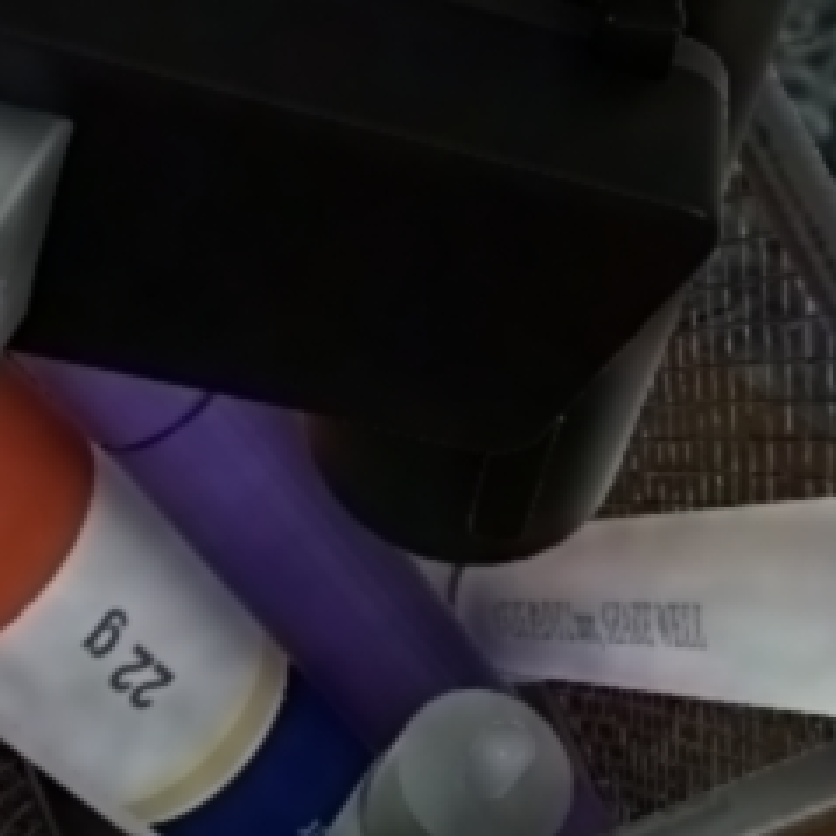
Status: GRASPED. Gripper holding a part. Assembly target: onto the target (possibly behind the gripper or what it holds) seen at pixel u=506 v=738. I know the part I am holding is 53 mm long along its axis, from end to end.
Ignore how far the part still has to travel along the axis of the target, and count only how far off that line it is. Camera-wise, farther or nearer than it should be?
Farther
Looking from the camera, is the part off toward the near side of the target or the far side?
Far side
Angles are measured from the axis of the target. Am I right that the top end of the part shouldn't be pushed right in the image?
Yes
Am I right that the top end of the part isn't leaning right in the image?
No
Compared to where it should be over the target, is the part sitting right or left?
left
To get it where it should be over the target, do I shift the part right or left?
right
